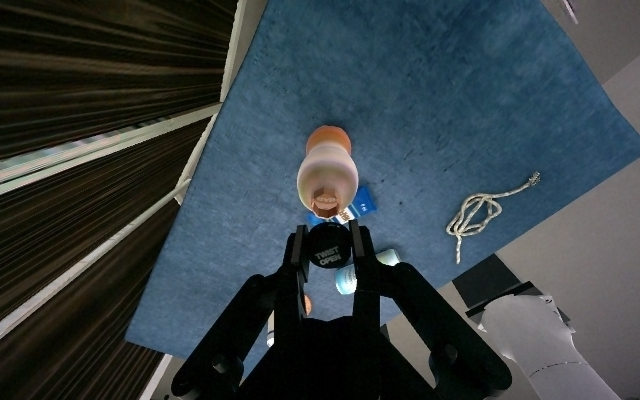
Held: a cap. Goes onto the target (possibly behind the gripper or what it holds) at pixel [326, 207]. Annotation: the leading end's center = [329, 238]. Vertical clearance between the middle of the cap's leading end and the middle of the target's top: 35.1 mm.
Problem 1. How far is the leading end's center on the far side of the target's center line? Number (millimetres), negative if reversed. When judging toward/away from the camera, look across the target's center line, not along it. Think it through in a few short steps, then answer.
Leading end at [329, 238], target at [326, 207]
Gap along the axis ≈ 35.1 mm
Pushed straight on, it lands at [329, 212]
Its miss has a component of 5.4 px to the far side
Scale that way ≈ 0.94 px/mm
Offset = 5.4 / 0.94 = 5.7 mm
Answer: +5.7
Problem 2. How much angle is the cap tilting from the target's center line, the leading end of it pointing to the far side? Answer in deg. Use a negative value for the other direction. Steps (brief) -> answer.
If it were straight, the cap would be seen about 40° from end-on
It's seen about 44° from end-on
Its rear end leans 44 - 40 = 4° to the far side, so its leading end points to the near side
Answer: -4
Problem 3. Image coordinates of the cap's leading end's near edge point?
[329, 221]
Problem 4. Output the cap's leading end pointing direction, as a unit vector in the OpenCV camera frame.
[0.03, -0.56, 0.82]
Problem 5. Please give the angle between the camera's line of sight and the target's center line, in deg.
32
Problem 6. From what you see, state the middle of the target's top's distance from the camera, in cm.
19.4 cm
